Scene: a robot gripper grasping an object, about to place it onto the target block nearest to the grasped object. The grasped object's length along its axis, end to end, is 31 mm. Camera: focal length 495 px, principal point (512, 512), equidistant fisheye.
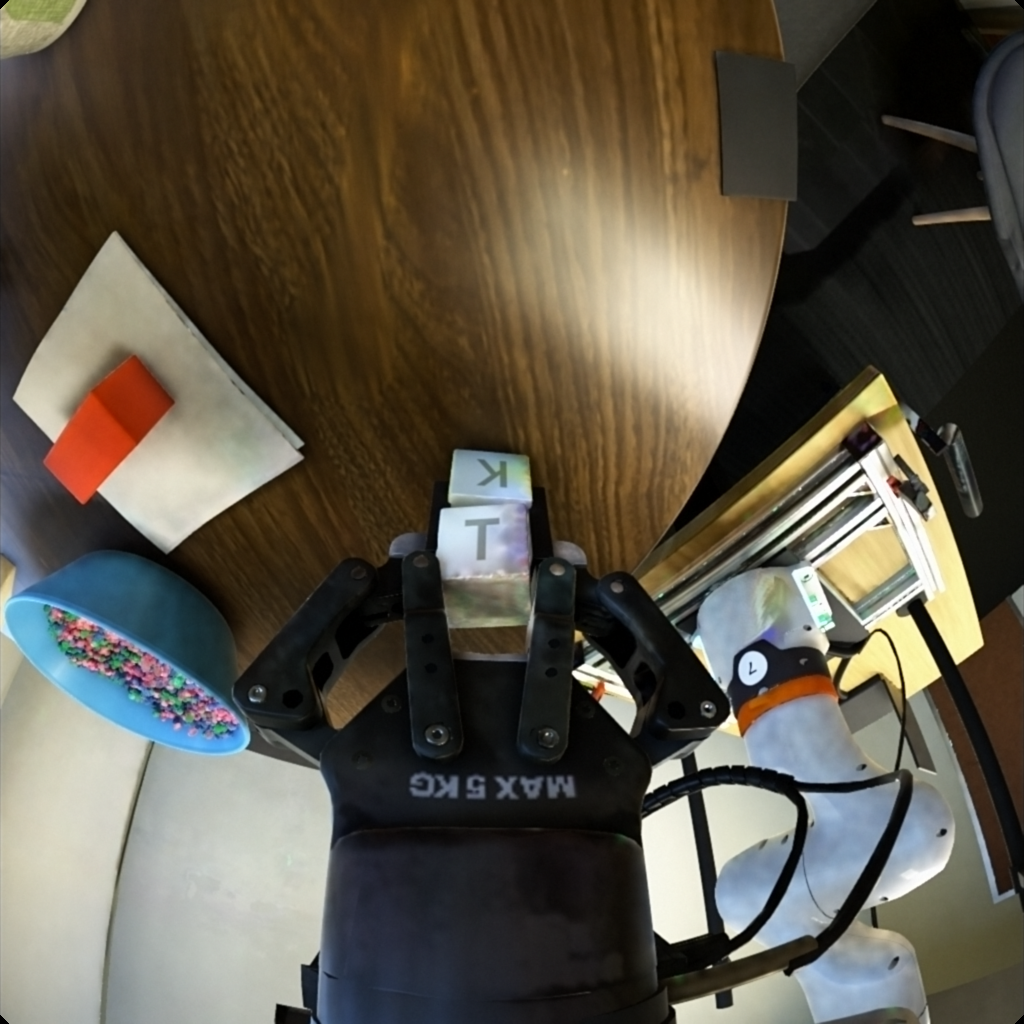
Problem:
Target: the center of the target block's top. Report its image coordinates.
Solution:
(487, 528)
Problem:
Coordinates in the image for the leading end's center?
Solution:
(487, 533)
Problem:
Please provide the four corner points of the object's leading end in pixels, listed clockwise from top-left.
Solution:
(440, 506), (526, 501), (529, 557), (453, 560)
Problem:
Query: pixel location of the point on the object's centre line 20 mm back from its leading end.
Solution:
(486, 577)
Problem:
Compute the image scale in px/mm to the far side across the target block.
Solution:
2.0
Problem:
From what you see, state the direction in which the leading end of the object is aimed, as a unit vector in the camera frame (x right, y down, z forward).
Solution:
[-0.01, -0.72, 0.70]
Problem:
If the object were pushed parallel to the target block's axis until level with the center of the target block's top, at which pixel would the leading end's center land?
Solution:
(487, 527)
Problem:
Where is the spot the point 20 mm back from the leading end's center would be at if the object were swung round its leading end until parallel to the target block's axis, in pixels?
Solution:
(486, 575)
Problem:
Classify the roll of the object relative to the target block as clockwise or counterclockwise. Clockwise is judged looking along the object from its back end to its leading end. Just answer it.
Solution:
Counterclockwise
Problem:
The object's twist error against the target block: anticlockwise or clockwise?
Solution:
The twist error is anticlockwise.
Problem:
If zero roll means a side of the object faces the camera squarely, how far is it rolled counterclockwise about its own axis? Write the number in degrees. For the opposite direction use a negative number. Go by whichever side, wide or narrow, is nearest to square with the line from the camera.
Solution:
6.9
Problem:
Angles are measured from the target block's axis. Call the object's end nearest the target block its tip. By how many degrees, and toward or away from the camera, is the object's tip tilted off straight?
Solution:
4.0 degrees, toward the camera.
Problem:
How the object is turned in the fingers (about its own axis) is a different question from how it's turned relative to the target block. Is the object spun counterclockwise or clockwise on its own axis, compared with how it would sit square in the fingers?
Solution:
Counterclockwise
